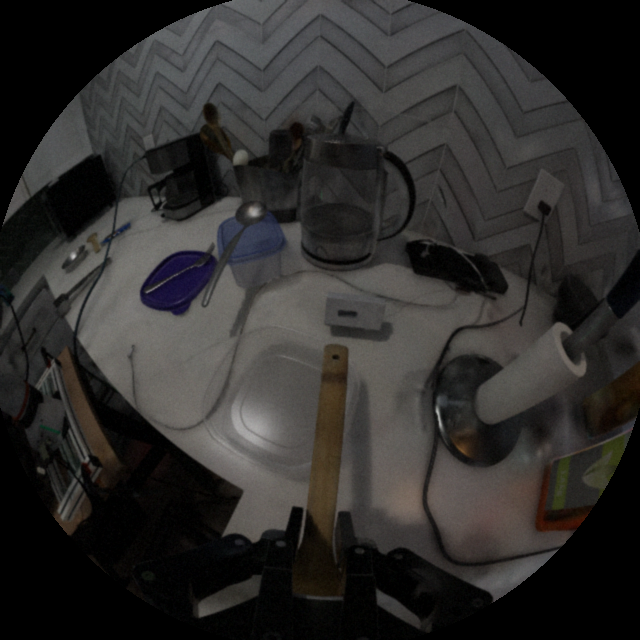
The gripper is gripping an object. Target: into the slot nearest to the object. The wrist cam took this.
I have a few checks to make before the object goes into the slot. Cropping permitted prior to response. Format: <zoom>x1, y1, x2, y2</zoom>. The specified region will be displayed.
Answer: <zoom>270, 290, 400, 420</zoom>
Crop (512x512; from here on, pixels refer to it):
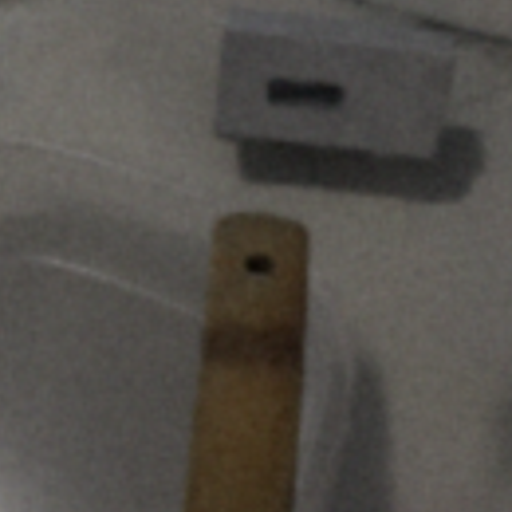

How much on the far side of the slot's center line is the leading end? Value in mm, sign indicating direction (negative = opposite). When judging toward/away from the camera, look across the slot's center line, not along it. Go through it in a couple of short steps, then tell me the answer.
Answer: Leading end at (261, 220), slot at (305, 95)
Gap along the axis ≈ 82.1 mm
Pushed straight in, it lands at (271, 87)
Its miss has a component of 7.1 px to the near side
Scale that way ≈ 2.62 px/mm
Offset = 7.1 / 2.62 = 2.7 mm
So: -2.7

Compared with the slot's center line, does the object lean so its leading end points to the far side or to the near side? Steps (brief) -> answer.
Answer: If it were straight, the object would be seen about 34° from end-on
It's seen about 46° from end-on
Its rear end leans 46 - 34 = 12° to the far side, so its leading end points to the near side
So: near side

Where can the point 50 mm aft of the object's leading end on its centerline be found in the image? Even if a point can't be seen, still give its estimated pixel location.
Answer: (249, 377)

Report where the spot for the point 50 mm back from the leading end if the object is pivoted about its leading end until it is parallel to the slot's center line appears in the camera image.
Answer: (251, 346)

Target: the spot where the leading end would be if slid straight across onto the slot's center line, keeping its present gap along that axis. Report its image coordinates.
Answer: (306, 230)
